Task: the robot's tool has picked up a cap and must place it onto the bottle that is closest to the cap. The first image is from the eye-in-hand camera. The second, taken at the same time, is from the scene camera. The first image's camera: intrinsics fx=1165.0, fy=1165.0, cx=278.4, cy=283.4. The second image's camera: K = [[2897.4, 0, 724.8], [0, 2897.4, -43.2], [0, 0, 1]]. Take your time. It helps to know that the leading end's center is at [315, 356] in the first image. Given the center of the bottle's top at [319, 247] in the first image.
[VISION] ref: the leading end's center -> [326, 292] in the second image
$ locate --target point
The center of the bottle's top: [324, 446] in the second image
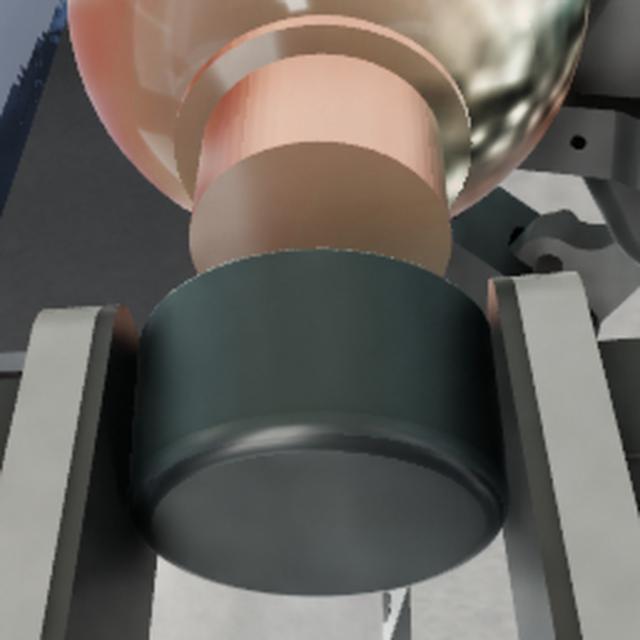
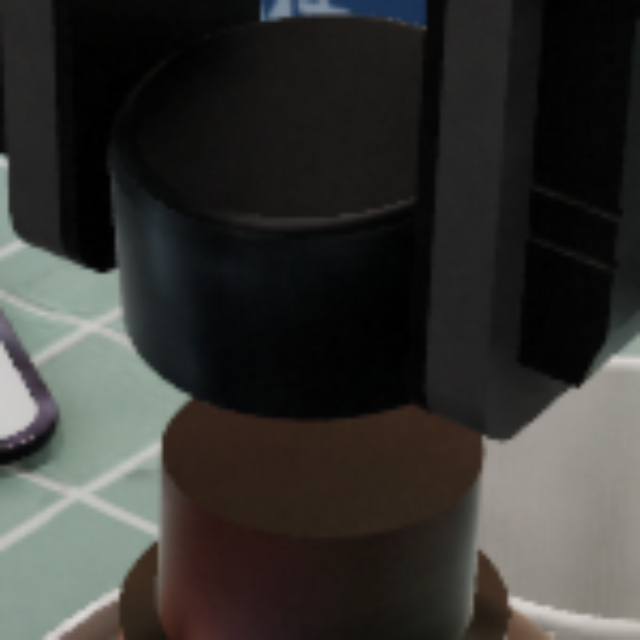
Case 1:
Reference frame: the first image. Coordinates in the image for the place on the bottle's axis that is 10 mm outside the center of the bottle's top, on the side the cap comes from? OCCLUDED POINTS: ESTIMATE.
[318, 322]
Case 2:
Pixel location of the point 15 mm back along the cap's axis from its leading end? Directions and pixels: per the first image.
[317, 514]
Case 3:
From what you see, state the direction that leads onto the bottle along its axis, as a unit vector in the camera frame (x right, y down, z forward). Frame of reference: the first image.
[0.04, -0.69, 0.72]
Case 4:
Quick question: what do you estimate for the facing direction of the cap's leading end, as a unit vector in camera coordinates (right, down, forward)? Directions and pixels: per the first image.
[0.01, -0.80, 0.60]
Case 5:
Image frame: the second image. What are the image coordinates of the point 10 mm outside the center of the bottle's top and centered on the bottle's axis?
[329, 334]
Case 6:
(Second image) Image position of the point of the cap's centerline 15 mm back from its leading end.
[317, 129]
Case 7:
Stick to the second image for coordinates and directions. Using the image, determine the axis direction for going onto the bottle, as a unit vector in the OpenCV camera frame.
[-0.09, 0.92, 0.38]
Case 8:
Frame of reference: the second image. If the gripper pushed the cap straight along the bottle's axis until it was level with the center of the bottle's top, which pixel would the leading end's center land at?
[319, 447]
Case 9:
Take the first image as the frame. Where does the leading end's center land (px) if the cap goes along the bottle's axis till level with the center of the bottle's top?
[318, 250]
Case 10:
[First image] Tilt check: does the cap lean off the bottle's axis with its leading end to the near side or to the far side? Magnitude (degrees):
Near side, 9 degrees
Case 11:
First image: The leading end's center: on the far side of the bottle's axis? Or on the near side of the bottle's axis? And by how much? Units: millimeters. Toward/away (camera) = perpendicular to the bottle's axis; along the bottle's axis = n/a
Far side, 0.4 mm
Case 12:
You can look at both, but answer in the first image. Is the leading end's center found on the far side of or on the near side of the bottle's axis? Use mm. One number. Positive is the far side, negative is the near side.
0.4
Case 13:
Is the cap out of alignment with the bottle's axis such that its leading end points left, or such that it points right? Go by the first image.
Left
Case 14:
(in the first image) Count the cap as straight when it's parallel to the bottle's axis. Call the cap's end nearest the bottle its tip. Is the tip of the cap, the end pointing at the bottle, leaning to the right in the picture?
No
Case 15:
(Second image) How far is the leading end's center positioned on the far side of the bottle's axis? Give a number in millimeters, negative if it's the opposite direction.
-0.2
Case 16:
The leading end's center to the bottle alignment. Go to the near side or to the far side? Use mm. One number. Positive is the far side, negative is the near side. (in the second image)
0.2
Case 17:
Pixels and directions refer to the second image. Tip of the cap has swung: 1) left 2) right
2
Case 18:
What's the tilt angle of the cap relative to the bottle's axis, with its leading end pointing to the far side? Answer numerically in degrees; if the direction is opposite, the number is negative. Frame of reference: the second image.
8
